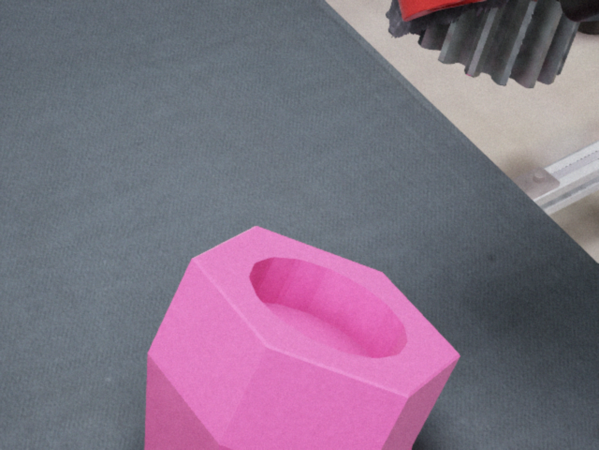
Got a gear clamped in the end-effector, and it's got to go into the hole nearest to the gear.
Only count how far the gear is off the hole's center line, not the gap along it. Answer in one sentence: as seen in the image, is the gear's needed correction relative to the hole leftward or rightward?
Its needed correction is leftward.

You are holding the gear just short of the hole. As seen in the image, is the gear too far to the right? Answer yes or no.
Yes

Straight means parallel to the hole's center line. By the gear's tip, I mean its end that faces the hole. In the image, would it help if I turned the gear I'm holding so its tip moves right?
No

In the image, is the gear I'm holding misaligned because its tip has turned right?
Yes

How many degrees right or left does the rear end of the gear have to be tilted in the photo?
6° right.

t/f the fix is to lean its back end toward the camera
false

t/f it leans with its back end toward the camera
true

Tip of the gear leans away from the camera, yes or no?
Yes

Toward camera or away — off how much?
24.3 mm away from the camera.

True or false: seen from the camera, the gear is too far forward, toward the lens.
False
